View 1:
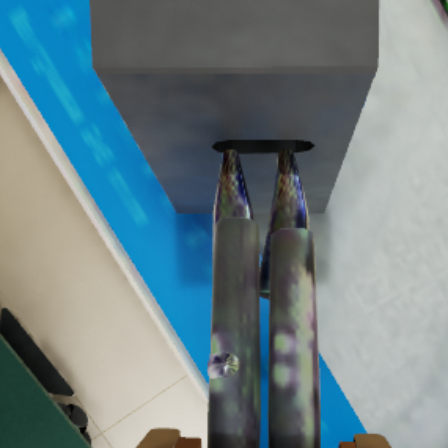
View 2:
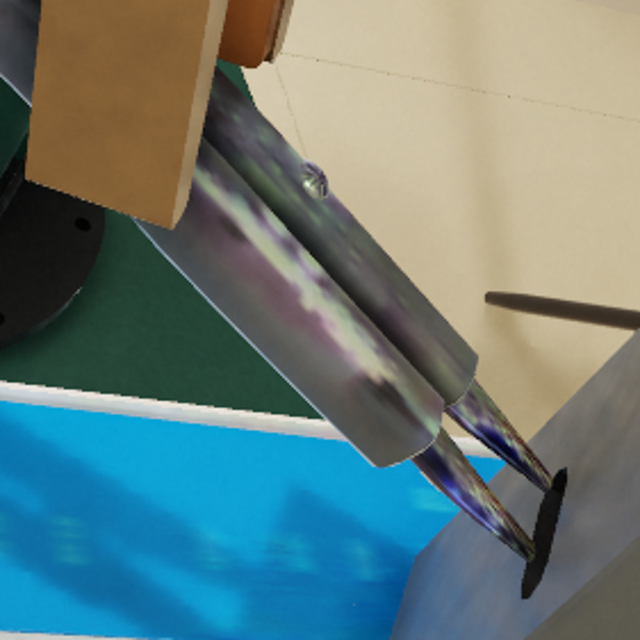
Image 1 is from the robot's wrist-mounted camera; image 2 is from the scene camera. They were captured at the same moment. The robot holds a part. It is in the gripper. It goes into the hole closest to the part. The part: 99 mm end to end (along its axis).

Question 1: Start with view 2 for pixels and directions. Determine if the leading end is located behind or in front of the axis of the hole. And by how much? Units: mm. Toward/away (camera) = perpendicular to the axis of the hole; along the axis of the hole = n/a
0.3 mm behind
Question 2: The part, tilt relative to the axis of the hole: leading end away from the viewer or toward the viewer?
Away
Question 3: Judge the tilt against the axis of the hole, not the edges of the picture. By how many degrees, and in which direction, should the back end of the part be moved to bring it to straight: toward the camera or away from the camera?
13°, away from the camera
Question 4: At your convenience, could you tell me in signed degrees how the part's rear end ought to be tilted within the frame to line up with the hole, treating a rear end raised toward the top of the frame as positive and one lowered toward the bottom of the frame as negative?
-14°
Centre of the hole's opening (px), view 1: (263,146)
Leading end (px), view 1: (258,150)
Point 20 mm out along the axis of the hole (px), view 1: (263,261)
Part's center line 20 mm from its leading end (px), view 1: (258,250)
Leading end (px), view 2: (541,520)
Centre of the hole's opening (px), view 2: (544,532)
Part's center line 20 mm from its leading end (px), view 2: (415,386)
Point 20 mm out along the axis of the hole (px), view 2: (376,429)
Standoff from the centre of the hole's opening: 0.8 mm
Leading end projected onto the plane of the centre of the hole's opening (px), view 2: (547,524)
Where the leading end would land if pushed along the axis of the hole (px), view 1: (258,145)
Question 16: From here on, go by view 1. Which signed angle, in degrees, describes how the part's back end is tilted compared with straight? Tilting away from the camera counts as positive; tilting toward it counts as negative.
-19°
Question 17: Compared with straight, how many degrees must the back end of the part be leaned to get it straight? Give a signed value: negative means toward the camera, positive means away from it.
+19°
